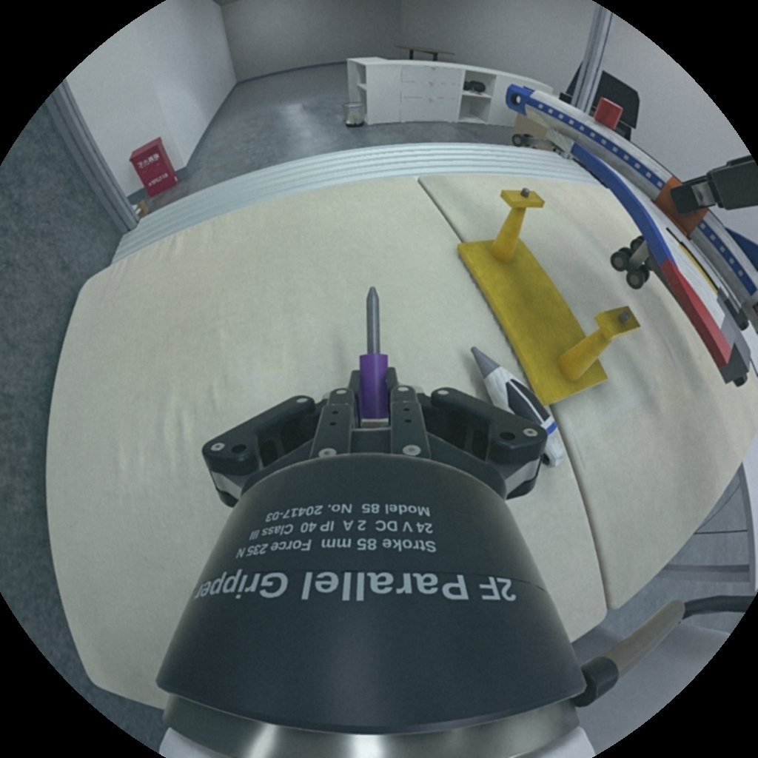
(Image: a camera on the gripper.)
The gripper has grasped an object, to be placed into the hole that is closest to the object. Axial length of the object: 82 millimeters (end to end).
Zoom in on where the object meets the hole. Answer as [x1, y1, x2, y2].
[300, 310, 460, 470]
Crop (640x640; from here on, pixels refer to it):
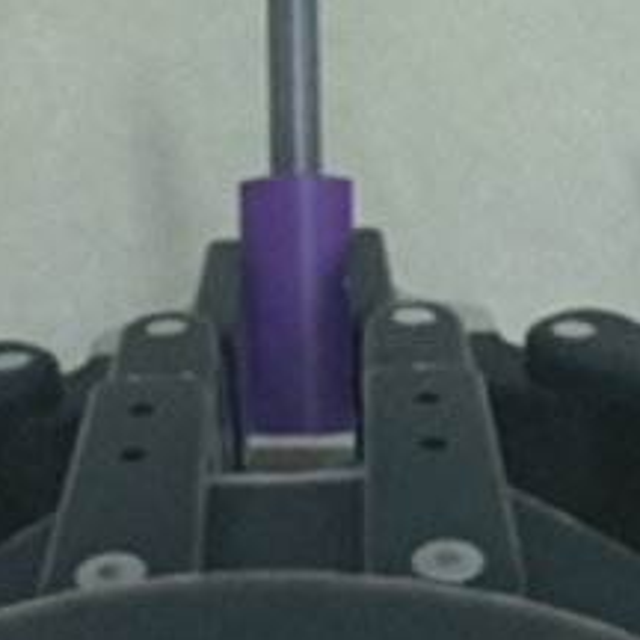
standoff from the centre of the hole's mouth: 5.9 mm
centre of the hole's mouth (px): (389,470)
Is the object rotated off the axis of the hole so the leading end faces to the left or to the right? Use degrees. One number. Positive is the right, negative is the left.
1.5
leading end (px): (300,432)
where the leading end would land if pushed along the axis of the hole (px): (300,470)
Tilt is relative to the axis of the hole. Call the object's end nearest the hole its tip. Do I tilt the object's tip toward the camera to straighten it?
No.
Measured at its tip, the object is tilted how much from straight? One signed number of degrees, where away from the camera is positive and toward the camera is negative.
-9.9°
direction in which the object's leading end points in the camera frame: [0.02, 1.00, -0.06]
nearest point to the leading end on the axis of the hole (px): (390,432)
